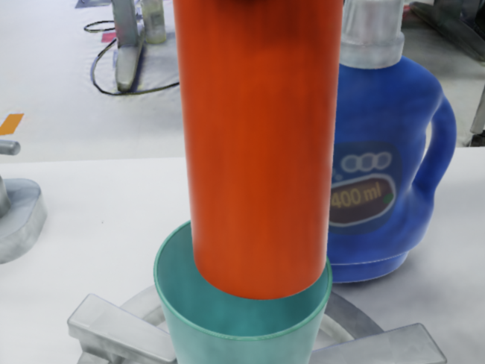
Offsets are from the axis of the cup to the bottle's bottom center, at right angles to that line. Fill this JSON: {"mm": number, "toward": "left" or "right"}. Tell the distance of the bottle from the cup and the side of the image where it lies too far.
{"mm": 5, "toward": "right"}
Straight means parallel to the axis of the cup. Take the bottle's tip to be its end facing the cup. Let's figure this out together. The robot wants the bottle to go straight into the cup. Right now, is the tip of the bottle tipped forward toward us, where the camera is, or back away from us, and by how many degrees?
Forward toward us, 5.6 degrees.
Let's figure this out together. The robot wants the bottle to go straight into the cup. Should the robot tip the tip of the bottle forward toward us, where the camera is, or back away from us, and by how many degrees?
Back away from us, 5.6 degrees.
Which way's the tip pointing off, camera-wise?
Toward the camera.
